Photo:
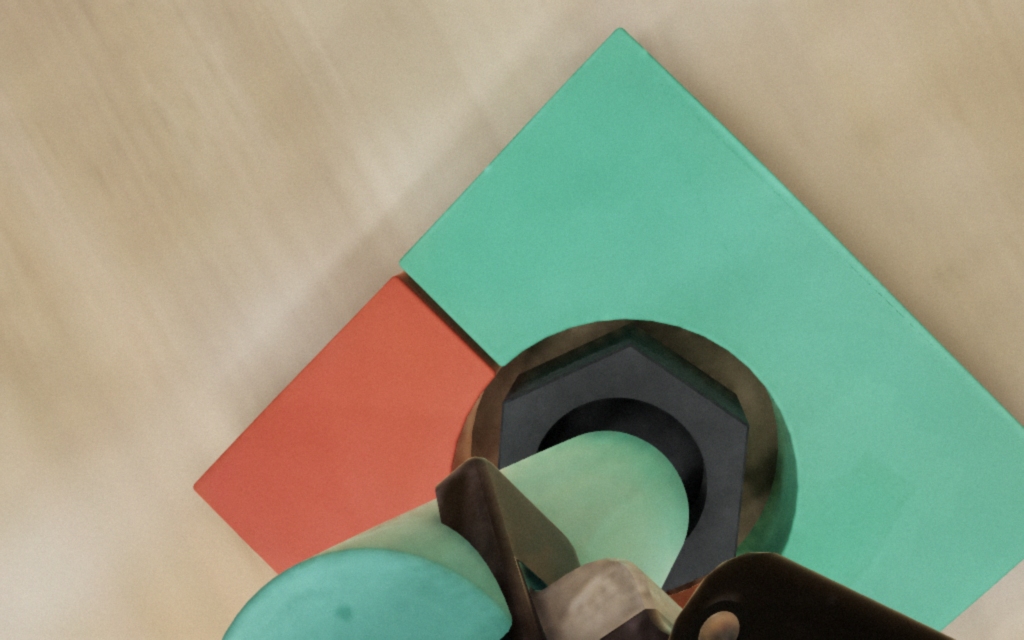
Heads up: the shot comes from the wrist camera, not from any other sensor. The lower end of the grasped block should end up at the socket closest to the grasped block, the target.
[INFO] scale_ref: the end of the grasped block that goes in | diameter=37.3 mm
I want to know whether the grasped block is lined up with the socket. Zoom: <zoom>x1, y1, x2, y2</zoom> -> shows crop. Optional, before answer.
<zoom>400, 280, 760, 640</zoom>
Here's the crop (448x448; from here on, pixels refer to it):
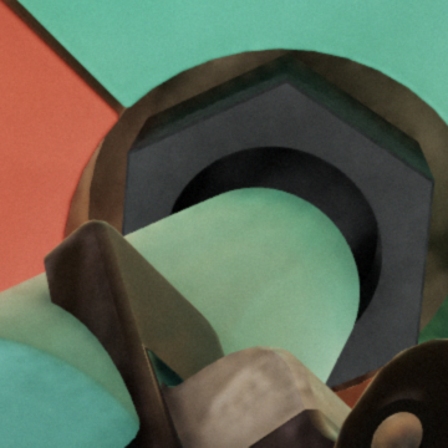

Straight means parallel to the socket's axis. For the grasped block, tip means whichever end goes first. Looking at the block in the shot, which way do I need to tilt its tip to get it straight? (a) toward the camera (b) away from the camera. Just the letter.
a

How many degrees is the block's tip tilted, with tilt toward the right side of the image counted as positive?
8°

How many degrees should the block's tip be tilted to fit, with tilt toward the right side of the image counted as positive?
-8°

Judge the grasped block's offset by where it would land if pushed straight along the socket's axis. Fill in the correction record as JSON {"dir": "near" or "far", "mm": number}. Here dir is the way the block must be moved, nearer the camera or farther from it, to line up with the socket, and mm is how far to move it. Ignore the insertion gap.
{"dir": "near", "mm": 4.9}

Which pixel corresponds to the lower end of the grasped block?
(259, 286)

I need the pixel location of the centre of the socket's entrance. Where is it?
(272, 252)

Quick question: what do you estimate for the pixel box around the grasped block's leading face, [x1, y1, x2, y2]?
[162, 187, 359, 385]

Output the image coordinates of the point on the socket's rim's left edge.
(163, 242)

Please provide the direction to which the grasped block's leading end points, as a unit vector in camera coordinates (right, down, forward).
[0.24, 0.02, 0.97]

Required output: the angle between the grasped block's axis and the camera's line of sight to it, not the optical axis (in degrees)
12°

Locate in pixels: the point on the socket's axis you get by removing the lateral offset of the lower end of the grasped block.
(271, 262)

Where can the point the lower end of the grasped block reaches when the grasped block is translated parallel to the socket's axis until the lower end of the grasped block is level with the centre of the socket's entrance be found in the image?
(260, 276)

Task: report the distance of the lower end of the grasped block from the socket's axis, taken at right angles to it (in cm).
0.52 cm
